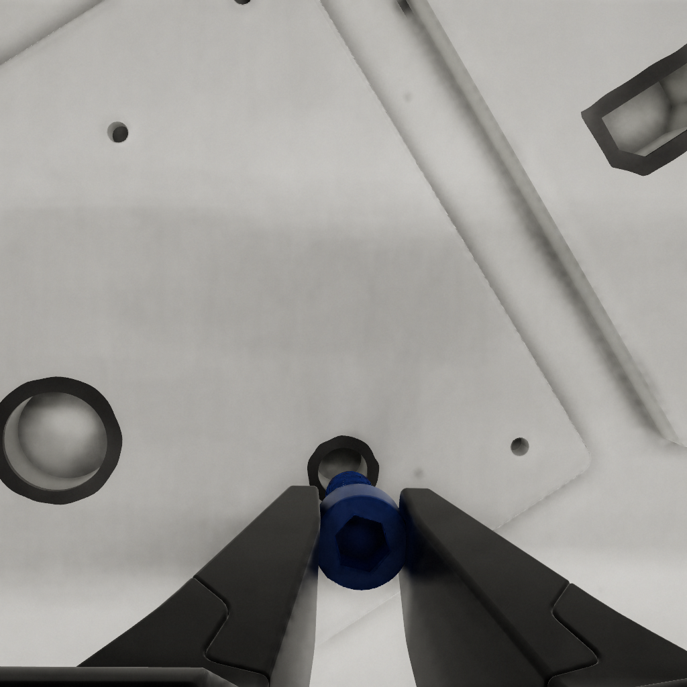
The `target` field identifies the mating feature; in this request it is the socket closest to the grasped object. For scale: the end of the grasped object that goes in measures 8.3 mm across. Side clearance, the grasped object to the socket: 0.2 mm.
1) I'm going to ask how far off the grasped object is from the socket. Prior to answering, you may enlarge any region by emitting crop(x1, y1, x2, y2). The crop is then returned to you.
crop(260, 420, 430, 590)
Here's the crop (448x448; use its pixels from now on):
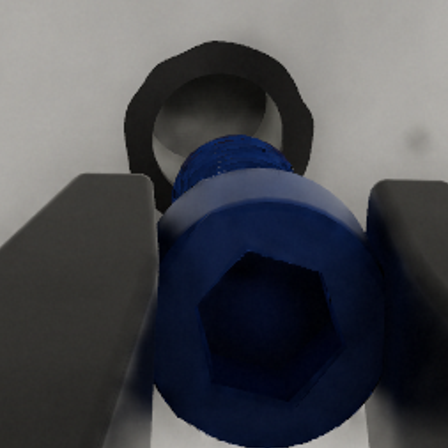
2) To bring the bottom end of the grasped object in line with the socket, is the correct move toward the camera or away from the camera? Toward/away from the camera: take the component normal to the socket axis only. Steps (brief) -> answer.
Leading end at (235, 196), socket at (218, 138)
Gap along the axis ≈ 4.6 mm
Pushed straight in, it lands at (227, 175)
Its miss has a component of 38.0 px away from the camera
Scale that way ≈ 14.52 px/mm
Offset = 38.0 / 14.52 = 2.6 mm
=> toward
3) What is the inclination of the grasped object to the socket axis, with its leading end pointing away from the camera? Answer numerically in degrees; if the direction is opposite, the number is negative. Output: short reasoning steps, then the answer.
If it were straight, the grasped object would be seen about 18° from end-on
It's seen about 13° from end-on
Its rear end leans 18 - 13 = 5° toward the camera, so its leading end points away from the camera
=> 5
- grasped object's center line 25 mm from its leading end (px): (266, 304)
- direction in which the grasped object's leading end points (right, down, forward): [-0.06, -0.03, 1.00]
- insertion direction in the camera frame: [-0.10, -0.11, 0.99]
